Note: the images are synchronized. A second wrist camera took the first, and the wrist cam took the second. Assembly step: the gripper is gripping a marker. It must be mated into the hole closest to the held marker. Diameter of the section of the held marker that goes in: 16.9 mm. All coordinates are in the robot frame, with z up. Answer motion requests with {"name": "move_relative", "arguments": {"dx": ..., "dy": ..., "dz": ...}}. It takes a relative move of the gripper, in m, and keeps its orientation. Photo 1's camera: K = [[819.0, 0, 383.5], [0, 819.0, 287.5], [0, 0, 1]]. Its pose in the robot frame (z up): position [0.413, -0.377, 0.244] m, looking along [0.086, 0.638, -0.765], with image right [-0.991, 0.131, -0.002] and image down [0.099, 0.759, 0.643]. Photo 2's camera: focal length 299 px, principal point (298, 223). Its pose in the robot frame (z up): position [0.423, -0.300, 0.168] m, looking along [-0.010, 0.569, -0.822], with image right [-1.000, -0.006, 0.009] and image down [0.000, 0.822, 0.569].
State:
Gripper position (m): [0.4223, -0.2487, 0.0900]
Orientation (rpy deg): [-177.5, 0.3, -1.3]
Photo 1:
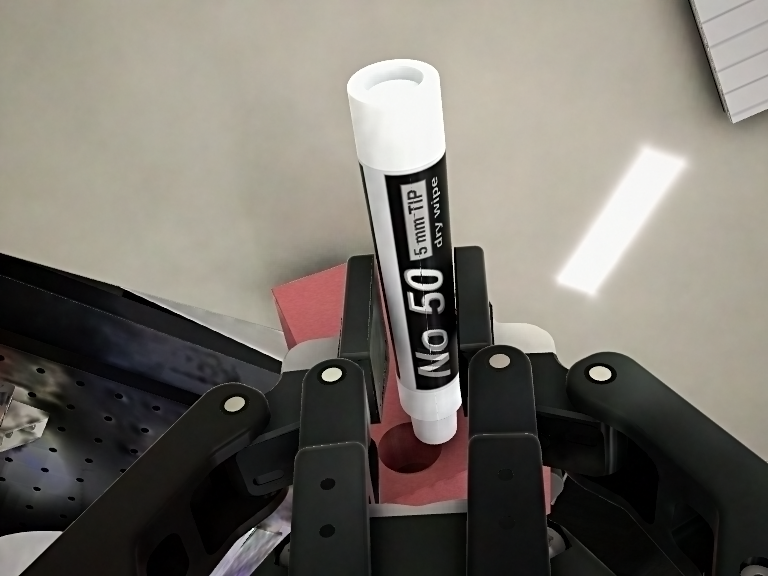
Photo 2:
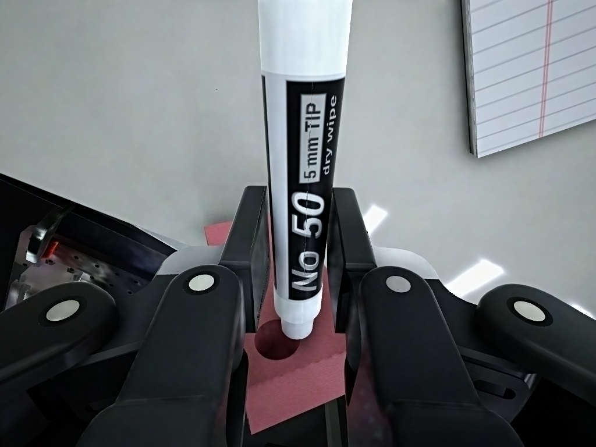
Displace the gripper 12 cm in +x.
{"name": "move_relative", "arguments": {"dx": 0.1200, "dy": 0.0000, "dz": 0.0000}}
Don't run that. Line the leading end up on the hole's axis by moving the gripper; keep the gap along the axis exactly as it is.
{"name": "move_relative", "arguments": {"dx": 0.0077, "dy": 0.0000, "dz": 0.0019}}
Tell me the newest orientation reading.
[-177.5, 0.3, -1.3]
